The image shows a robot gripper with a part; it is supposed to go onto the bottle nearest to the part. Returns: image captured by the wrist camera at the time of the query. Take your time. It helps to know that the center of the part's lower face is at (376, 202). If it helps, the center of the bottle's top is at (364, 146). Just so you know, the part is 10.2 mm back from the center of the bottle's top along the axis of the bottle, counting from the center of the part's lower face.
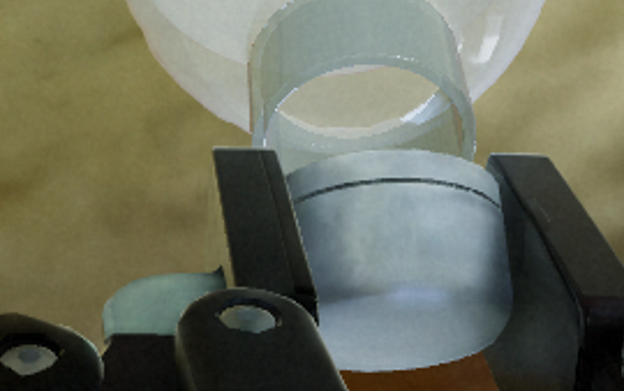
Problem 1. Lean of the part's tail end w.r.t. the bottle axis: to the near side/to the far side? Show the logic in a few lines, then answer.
If it were straight, the part would be seen about 40° from end-on
It's seen about 65° from end-on
Its tail end leans 65 - 40 = 25° to the far side, so its leading end points to the near side
So: far side
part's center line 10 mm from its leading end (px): (385, 287)
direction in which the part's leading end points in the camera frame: [-0.01, -0.86, 0.51]
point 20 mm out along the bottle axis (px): (380, 262)
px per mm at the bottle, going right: 8.7
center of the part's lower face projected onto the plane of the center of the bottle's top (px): (368, 146)
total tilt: 25 deg
